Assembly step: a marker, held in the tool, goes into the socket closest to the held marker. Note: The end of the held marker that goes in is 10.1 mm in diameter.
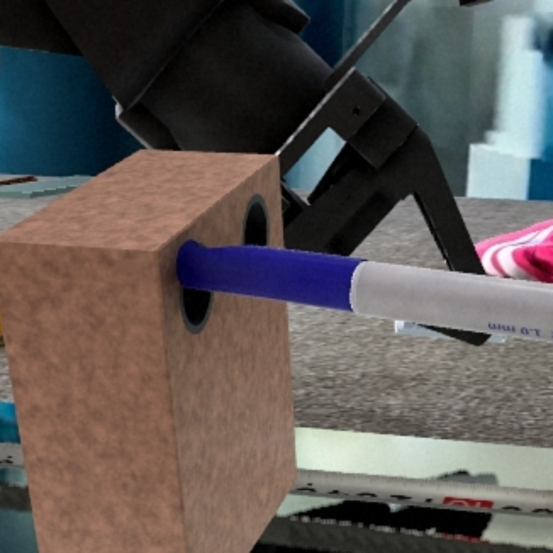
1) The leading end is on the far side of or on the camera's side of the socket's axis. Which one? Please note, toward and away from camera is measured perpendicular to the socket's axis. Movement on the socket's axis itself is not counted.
camera's side
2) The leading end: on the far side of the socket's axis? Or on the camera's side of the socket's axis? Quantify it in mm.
7.4 mm to the camera's side
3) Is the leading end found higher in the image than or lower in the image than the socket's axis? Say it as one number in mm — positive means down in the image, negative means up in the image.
-5.2
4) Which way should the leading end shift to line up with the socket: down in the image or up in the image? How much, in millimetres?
5.2 mm down
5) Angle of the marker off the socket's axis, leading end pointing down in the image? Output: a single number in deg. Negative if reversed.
-3
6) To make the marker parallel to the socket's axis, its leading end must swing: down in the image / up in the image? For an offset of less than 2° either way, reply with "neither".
down
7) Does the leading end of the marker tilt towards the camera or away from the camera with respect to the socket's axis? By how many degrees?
8° away
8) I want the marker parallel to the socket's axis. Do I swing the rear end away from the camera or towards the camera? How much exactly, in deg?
8° away
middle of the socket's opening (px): [197, 288]
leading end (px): [189, 262]
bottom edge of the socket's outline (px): [195, 326]
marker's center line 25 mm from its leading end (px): [299, 277]
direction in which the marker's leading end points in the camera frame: [-0.91, -0.16, 0.37]
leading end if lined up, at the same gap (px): [201, 289]
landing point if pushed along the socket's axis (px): [185, 262]
